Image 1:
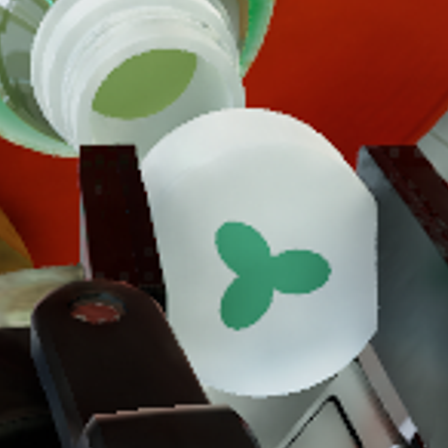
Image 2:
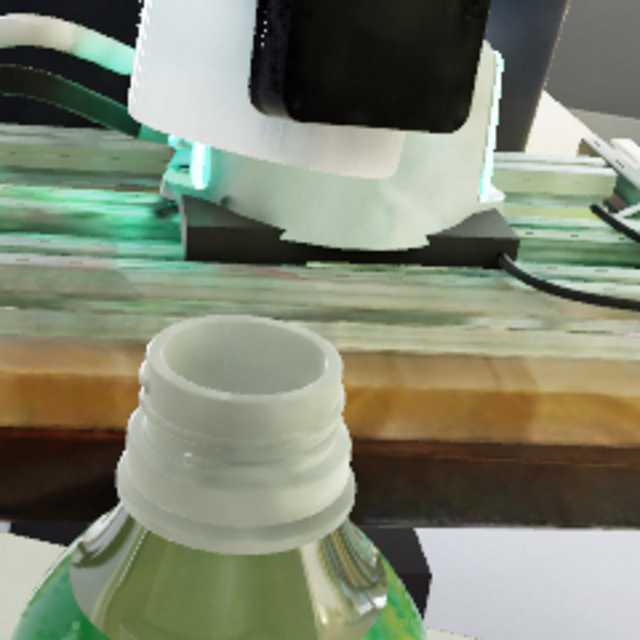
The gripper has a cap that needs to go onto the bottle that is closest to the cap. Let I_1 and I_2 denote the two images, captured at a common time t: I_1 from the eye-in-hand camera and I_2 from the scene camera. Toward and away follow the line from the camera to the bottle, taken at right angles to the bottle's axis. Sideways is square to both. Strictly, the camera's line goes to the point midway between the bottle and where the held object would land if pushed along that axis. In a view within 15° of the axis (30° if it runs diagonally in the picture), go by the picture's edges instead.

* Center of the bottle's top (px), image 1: [161, 116]
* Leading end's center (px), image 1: [240, 225]
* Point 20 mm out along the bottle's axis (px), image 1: [195, 186]
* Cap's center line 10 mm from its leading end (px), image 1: [254, 253]
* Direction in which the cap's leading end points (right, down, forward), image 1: [-0.02, -0.11, 0.99]
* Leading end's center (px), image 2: [262, 146]
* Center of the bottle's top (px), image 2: [244, 355]
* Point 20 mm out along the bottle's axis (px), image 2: [255, 202]
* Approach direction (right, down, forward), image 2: [-0.09, 0.83, 0.55]
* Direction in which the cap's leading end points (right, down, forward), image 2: [-0.22, 0.90, 0.37]
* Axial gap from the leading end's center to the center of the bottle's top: 27.8 mm
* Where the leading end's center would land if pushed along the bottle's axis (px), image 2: [246, 369]
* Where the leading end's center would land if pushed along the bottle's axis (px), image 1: [187, 124]

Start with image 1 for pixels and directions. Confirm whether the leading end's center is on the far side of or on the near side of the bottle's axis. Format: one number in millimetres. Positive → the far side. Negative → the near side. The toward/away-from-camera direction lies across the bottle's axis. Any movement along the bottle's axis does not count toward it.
3.0

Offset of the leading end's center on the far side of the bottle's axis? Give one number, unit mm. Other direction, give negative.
3.0

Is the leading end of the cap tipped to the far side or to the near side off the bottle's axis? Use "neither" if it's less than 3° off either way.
Far side

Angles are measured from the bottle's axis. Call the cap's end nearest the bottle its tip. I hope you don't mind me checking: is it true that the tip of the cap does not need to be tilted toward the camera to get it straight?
No

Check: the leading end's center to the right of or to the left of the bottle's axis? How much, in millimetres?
2.9 mm right

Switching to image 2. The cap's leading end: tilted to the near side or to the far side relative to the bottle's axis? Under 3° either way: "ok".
Near side
